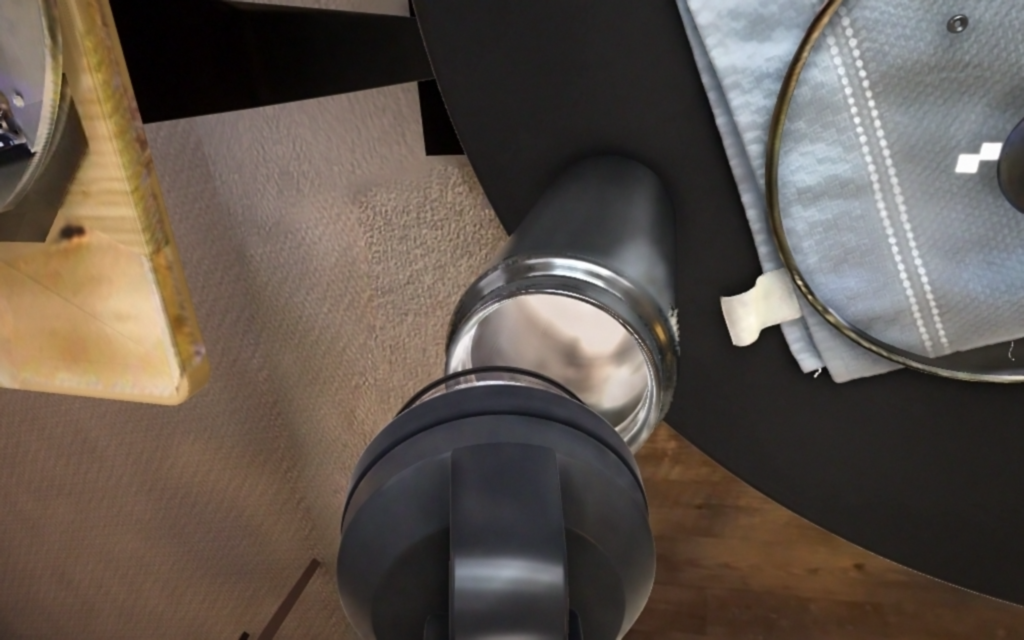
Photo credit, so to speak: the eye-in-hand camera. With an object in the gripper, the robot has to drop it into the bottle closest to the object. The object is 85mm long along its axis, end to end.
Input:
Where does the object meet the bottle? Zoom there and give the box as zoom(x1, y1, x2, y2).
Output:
zoom(310, 170, 780, 640)
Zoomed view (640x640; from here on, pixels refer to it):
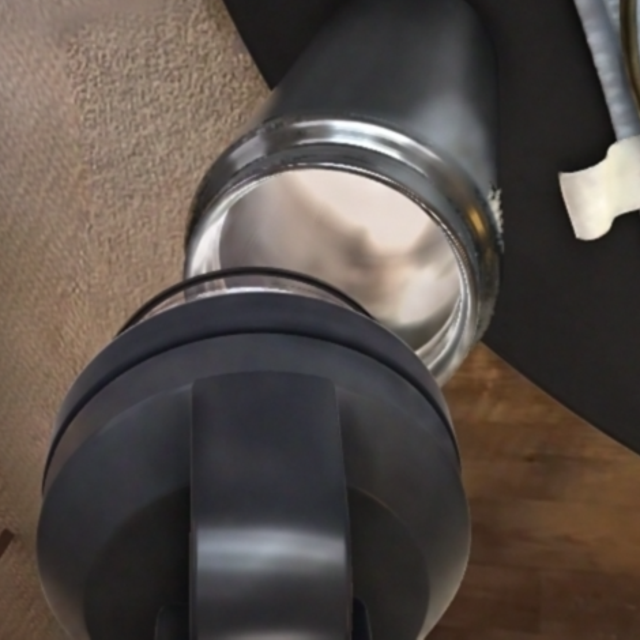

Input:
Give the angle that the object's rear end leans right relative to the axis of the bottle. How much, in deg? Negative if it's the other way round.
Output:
14

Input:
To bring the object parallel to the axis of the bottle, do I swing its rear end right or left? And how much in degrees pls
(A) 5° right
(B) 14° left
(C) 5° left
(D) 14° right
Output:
B

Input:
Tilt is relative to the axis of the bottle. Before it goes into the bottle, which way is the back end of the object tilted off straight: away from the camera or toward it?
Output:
The back end is tilted 6° toward the camera.

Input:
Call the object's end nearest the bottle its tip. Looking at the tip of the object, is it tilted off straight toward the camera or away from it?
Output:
Away

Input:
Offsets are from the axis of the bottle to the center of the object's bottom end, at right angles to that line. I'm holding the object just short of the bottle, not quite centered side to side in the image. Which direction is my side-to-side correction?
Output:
Rightward.

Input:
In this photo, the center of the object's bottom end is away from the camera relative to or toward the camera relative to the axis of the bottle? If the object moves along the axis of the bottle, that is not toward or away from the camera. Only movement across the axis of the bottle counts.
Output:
Away

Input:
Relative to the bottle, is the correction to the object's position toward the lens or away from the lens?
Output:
Toward the lens

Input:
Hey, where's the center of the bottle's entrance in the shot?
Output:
(324,301)

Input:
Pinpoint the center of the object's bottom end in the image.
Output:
(251,400)

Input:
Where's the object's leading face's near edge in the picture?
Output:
(294,267)

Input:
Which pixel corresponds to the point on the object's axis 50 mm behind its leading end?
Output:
(257,578)

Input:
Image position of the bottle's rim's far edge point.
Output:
(284,406)

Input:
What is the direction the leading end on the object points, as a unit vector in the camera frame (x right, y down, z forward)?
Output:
[-0.05, -0.38, 0.92]

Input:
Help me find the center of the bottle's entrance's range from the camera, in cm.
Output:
21.3 cm

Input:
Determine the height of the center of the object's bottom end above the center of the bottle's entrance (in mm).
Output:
31.5 mm

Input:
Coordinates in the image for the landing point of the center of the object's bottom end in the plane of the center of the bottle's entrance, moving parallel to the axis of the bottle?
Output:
(281,325)

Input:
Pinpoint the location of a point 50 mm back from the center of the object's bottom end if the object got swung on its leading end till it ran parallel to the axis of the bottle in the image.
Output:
(178,579)
